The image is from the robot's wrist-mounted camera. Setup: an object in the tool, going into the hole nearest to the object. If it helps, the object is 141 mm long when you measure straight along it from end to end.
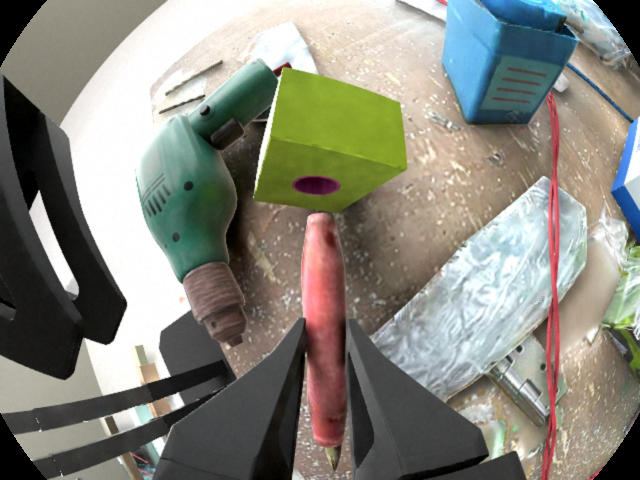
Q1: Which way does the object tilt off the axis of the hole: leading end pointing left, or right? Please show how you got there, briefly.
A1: Leading end at [320, 216]
50 mm back along its center line: [323, 324]
If it were straight, that would be at [314, 324]
The difference has a component of 8.9 px right
At about 2.2 px/mm, that's 8.9 / 2.2 = 4.0 mm
Its tail end leans asin(4.0 / 50) = 5° that way, so its leading end points left
=> left
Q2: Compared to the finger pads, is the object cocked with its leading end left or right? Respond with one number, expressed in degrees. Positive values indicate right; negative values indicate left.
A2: -3
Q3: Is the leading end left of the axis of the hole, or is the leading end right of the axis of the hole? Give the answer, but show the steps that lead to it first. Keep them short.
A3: Leading end at [320, 216], hole at [315, 186]
Gap along the axis ≈ 15.5 mm
Pushed straight in, it lands at [322, 186]
Its miss has a component of 6.4 px right
Scale that way ≈ 2.04 px/mm
Offset = 6.4 / 2.04 = 3.1 mm
=> right
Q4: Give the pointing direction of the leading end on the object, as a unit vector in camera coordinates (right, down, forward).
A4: [-0.03, -0.98, 0.18]
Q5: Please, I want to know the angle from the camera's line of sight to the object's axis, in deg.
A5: 74°
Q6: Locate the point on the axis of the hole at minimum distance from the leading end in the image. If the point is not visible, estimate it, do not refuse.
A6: [314, 216]
